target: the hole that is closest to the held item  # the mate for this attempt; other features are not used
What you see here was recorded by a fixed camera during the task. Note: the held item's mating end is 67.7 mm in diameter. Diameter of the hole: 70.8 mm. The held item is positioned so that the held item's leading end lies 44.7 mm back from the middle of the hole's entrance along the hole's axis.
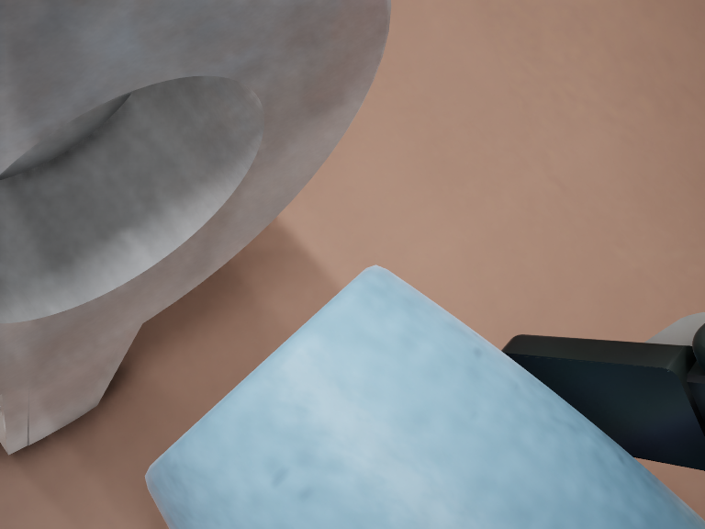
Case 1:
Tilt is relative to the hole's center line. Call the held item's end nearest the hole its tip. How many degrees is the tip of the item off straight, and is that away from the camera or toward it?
10°, toward the camera
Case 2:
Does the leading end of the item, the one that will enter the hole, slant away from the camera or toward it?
toward
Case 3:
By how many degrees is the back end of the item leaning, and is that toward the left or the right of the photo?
5°, toward the right.
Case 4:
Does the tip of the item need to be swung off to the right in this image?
Yes.
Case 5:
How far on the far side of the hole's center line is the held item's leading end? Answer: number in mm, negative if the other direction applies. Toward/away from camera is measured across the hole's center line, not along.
-13.2
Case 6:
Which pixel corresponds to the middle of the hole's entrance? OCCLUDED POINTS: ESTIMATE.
[120, 209]
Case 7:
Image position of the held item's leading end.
[261, 363]
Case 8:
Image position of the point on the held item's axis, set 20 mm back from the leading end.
[340, 450]
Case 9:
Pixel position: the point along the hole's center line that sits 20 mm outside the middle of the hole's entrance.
[178, 285]
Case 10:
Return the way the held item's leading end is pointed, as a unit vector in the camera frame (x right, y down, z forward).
[-0.68, -0.74, 0.02]
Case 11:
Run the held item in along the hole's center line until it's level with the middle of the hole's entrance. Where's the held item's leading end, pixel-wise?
[116, 173]
